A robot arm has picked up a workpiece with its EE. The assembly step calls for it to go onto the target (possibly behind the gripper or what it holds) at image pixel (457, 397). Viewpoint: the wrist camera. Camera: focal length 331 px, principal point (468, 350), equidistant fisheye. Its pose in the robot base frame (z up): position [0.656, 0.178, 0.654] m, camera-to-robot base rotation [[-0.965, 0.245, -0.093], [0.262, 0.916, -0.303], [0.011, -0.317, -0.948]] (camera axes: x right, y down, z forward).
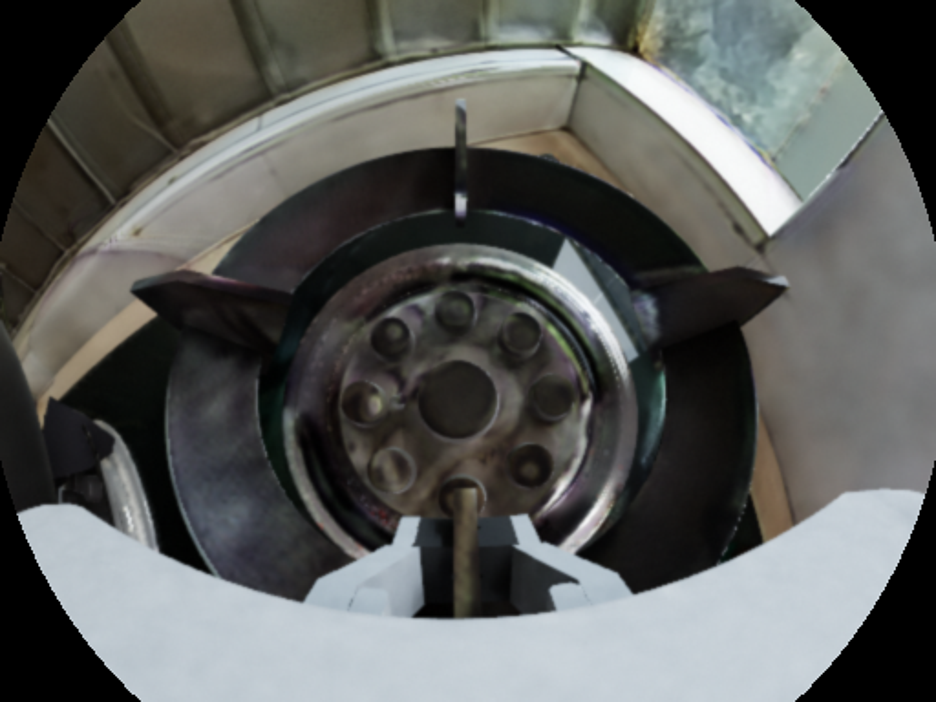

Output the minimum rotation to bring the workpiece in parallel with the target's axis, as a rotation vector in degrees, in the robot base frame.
[-10, 3, 0]

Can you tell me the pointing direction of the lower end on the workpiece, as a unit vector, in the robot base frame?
[0.06, 0.18, -0.98]

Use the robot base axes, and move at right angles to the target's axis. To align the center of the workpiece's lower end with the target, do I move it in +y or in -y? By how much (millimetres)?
7 mm +y

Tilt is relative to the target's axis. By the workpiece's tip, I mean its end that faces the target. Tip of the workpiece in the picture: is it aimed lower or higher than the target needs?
lower

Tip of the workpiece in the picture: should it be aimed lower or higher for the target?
higher

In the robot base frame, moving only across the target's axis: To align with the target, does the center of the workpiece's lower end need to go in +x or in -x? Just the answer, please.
+x

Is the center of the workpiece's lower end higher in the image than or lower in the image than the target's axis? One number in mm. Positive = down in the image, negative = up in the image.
-8
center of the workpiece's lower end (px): (461, 370)
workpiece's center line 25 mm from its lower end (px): (461, 342)
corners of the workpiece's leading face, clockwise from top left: (245, 369), (460, 213), (676, 365), (466, 634)
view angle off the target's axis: 11 degrees
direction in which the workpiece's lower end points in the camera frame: [-0.02, 0.49, 0.87]

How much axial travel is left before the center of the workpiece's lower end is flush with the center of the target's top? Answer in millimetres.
Can't tell exactly from nearly end-on: about 14 to 32 mm. A look from the side would settle it.
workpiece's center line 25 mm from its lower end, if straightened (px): (461, 353)
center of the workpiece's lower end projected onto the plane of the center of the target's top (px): (462, 381)
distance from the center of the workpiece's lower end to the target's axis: 9 mm
